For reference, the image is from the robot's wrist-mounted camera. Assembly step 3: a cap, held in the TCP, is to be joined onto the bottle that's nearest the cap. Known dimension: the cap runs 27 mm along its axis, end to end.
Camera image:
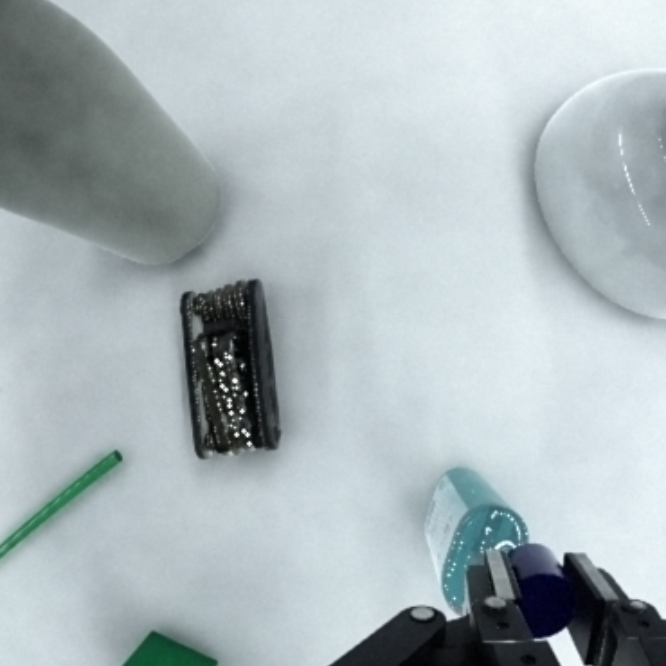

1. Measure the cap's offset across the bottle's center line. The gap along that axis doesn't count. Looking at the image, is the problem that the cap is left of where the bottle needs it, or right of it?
It's right of it.
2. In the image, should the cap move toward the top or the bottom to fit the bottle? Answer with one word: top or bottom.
bottom
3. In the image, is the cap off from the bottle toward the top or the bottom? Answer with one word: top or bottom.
top
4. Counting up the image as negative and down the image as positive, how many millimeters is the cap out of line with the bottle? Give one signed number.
-6.2 mm
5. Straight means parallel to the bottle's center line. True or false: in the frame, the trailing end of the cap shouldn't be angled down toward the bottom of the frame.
True
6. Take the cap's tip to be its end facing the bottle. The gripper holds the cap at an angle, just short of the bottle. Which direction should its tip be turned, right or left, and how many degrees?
Left, 7.0 degrees
